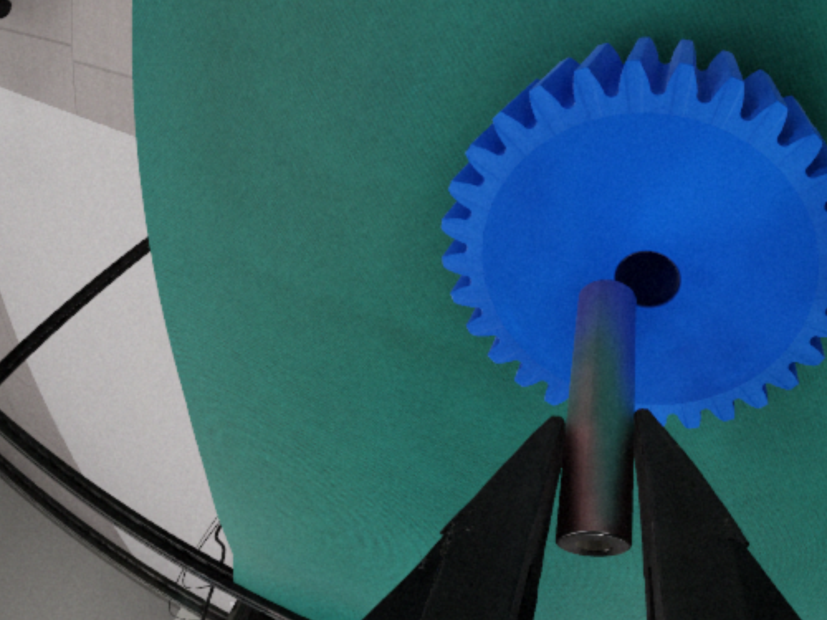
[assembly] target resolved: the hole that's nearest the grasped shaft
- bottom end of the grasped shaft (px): (607, 298)
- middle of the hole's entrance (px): (647, 280)
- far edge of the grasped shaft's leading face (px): (603, 317)
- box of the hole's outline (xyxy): [616, 252, 678, 305]
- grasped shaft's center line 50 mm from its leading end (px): (594, 527)
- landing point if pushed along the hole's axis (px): (613, 274)
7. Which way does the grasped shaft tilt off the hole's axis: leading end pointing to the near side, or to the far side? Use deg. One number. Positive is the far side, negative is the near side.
-13
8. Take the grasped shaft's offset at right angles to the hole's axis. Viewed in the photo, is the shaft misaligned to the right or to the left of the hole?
Left
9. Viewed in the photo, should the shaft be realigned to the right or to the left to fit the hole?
Right
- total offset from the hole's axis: 0.8 cm
